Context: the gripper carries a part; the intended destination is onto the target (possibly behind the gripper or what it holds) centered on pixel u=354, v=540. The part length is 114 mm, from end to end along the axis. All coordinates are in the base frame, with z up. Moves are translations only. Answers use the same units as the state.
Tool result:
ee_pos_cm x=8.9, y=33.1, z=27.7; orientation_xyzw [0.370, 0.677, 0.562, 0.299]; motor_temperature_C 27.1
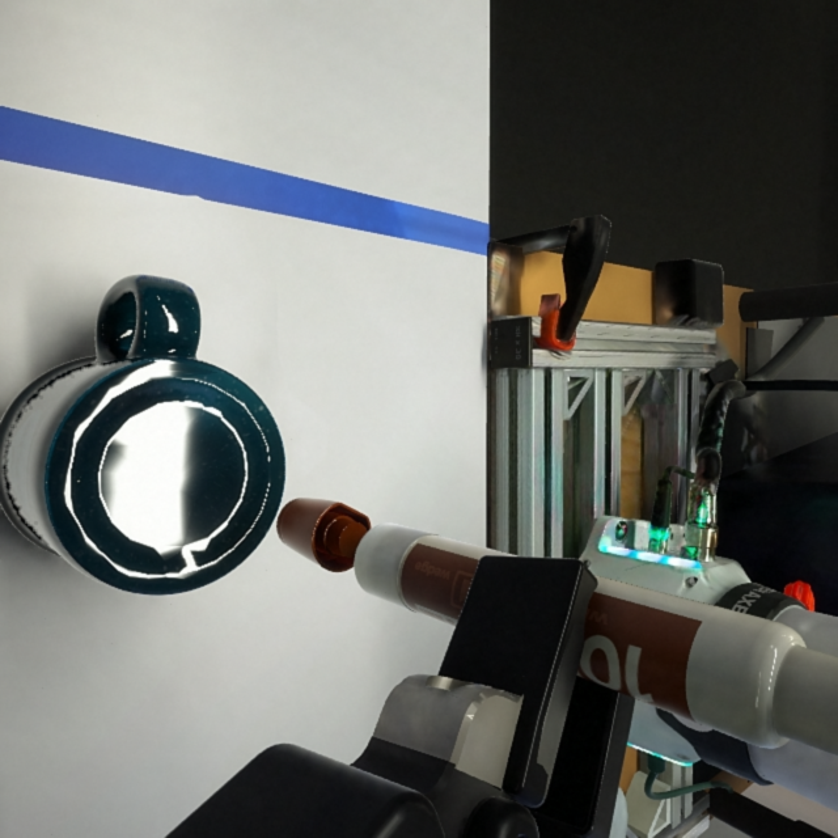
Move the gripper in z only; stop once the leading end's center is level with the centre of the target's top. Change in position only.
x=0.0, y=0.0, z=-1.1
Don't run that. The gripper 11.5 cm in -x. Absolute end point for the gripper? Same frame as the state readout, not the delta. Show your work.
Now at x=8.9, y=33.1, z=27.7
Move by x=-11.5, y=0.0, z=0.0
x: 8.9 - 11.5 = -2.6
y: 33.1 + 0.0 = 33.1
z: 27.7 + 0.0 = 27.7
Answer: x=-2.6, y=33.1, z=27.7
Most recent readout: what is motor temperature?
27.1 C
